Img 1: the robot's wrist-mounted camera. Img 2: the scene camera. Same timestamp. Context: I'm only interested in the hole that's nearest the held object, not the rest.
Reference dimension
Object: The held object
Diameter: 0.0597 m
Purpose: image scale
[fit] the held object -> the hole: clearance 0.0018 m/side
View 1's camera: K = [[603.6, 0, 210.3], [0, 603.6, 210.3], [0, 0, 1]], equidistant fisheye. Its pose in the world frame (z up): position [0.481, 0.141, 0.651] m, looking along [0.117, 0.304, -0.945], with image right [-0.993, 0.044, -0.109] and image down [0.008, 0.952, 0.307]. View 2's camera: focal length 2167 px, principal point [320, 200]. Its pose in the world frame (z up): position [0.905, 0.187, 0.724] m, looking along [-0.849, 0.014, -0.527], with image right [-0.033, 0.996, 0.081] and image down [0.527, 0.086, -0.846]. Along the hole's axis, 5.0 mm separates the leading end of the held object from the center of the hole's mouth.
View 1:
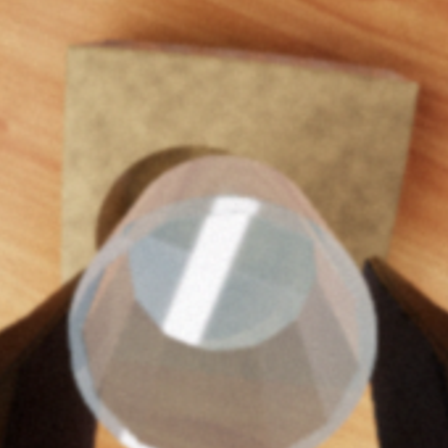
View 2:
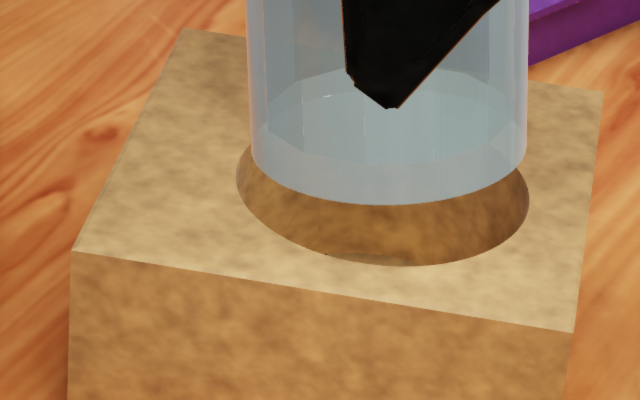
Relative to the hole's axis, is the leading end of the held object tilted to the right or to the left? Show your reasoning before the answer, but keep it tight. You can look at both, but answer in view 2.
Leading end at [388, 144]
10 mm back along its center line: [388, 102]
If it were straight, that would be at [393, 104]
The difference has a component of 5.3 px to the left
At about 4.65 px/mm, that's 5.3 / 4.65 = 1.1 mm
Its tail end leans asin(1.1 / 10) = 6° that way, so its leading end points to the right
Answer: Right
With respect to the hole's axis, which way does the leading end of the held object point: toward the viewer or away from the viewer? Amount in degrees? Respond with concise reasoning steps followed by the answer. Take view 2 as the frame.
If it were straight, the held object would be seen about 60° from end-on
It's seen about 65° from end-on
Its tail end leans 65 - 60 = 5° away from the viewer, so its leading end points toward the viewer
Answer: Toward, 5 degrees
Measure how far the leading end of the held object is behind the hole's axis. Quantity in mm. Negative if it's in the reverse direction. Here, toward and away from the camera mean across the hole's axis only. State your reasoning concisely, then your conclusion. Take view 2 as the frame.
View 2: leading end at [388, 144], hole at [382, 184]
View 1: leading end at [222, 256], hole at [196, 248]
Let g be the gap along the axis, d the offset away from view 2's camera, and s the offset to the right in view 2
s ≈ 0.3 mm
In view 2 it looks 8.7 mm out along the axis: 0.85 g + 0.52 d = 8.7
In view 1 it looks 8.1 mm across the axis (right is positive): 0.95 d + 0.32 s = 8.1
Solving: g = 5.1 mm, d = 8.4 mm
Answer: +8.4
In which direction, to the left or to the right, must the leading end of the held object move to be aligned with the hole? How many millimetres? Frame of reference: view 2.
Left, 0.3 mm
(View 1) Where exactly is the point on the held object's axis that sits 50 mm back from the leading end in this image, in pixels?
[222, 320]
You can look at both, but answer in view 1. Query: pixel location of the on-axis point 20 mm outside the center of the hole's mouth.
[186, 275]
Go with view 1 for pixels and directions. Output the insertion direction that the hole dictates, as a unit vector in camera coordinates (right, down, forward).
[0.11, -0.31, 0.95]
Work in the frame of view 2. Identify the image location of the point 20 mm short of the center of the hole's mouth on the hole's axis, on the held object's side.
[391, 103]
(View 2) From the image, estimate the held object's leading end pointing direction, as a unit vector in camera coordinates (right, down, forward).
[0.03, 0.90, 0.44]
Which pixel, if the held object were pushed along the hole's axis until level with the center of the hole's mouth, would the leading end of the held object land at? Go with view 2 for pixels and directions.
[386, 164]
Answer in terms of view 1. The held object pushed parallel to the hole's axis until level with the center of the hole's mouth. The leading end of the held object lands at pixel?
[224, 250]
